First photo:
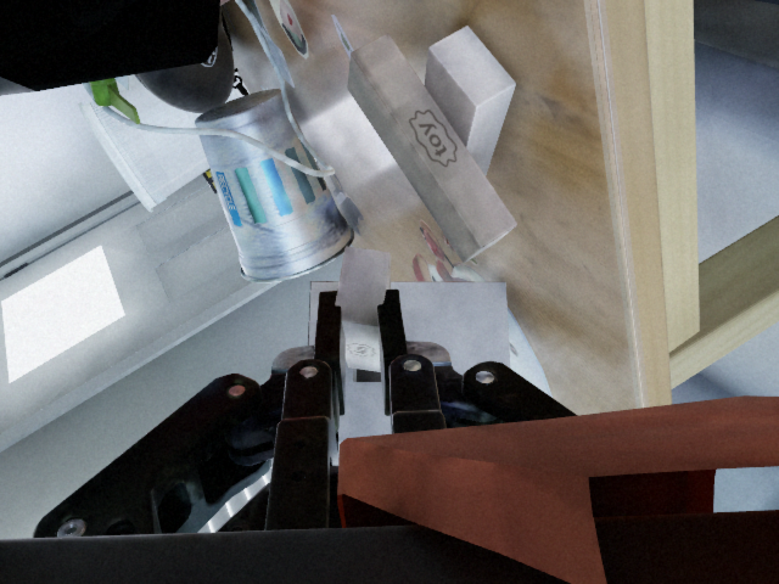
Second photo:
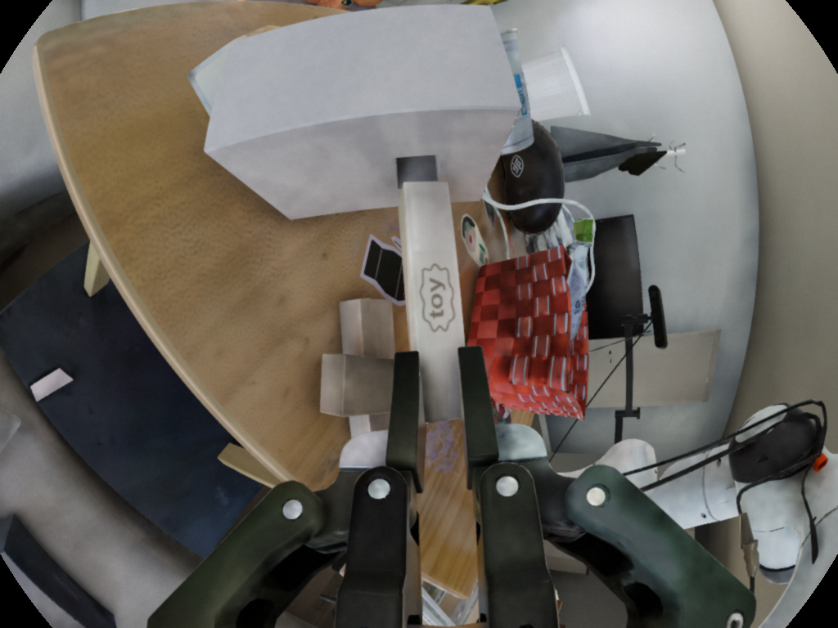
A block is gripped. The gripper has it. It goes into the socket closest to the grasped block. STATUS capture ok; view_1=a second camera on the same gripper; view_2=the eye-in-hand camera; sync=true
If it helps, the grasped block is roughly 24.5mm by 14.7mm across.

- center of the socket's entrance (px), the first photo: (371, 352)
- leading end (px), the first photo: (369, 341)
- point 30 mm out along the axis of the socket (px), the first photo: (369, 335)
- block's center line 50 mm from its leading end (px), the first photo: (365, 307)
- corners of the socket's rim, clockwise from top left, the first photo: (353, 324), (389, 324), (389, 382), (352, 381)
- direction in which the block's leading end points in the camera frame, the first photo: [0.00, 0.31, 0.95]
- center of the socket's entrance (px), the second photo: (417, 173)
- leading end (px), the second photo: (421, 195)
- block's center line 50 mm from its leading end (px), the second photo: (434, 338)
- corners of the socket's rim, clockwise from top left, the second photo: (392, 158), (441, 154), (438, 185), (398, 189)
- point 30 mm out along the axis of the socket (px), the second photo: (424, 256)
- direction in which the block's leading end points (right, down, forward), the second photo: [-0.09, -1.00, 0.03]
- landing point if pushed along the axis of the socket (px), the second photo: (419, 176)
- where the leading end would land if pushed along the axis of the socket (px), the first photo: (369, 345)
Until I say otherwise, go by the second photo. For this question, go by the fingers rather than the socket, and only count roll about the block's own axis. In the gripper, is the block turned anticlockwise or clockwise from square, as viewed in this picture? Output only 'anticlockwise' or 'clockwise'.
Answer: clockwise
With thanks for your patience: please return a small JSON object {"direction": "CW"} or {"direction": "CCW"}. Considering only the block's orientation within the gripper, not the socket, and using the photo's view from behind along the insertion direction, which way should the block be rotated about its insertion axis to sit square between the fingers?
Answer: {"direction": "CCW"}
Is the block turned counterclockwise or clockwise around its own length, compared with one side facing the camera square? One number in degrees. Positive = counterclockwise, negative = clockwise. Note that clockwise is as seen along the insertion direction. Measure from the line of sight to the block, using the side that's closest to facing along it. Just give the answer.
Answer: -9.6
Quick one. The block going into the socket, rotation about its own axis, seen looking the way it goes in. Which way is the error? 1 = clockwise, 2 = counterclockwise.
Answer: 1
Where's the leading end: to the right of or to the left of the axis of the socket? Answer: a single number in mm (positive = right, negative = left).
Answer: 0.5
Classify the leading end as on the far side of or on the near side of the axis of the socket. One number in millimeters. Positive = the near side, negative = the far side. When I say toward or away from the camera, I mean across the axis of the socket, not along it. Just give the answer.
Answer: -3.1
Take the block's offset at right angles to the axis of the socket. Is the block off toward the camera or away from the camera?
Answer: away from the camera
